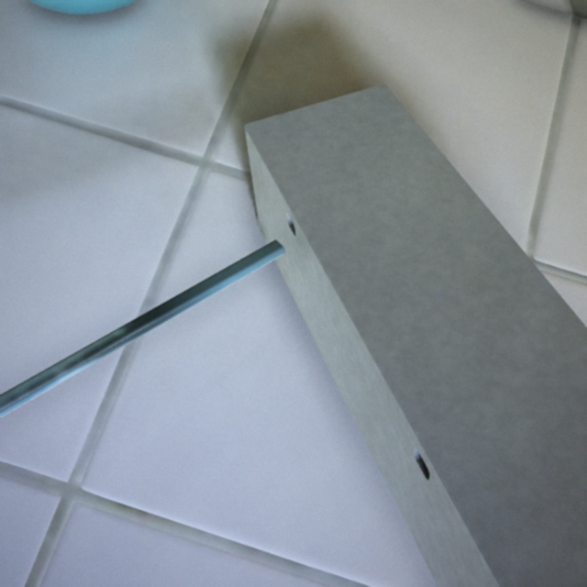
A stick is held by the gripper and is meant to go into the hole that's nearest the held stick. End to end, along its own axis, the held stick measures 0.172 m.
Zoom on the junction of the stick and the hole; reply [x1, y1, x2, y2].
[150, 130, 340, 320]
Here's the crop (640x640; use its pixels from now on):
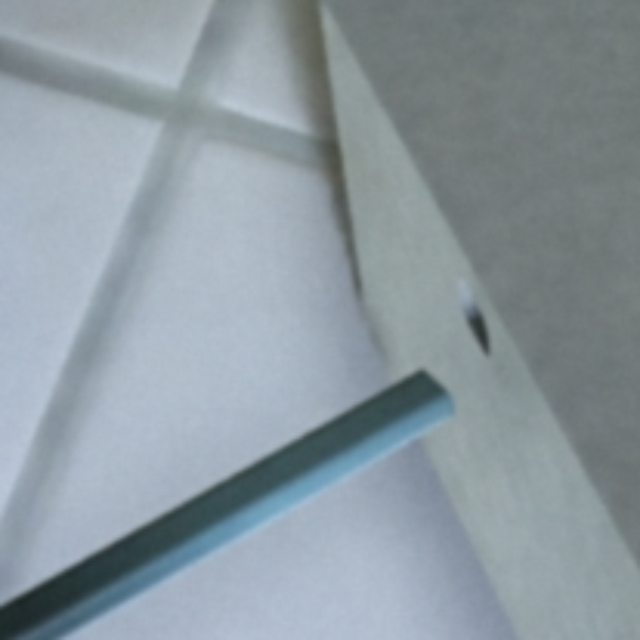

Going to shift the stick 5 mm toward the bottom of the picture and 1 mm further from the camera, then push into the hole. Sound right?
Not yet. That move goes the wrong way. Swing the stick's tail end 10° toward the top of the picture and 14° further from the camera, pivoting on its leading end. Move the stick 5 mm toward the top of the picture and 1 mm further from the camera. Then push it straight in.
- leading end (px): (436, 392)
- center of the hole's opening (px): (474, 317)
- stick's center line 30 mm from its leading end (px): (95, 587)
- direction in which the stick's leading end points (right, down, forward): [0.79, -0.48, 0.38]
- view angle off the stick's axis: 67°
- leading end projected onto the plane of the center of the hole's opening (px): (496, 373)
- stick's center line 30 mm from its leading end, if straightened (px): (51, 519)
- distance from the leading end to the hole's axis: 5 mm
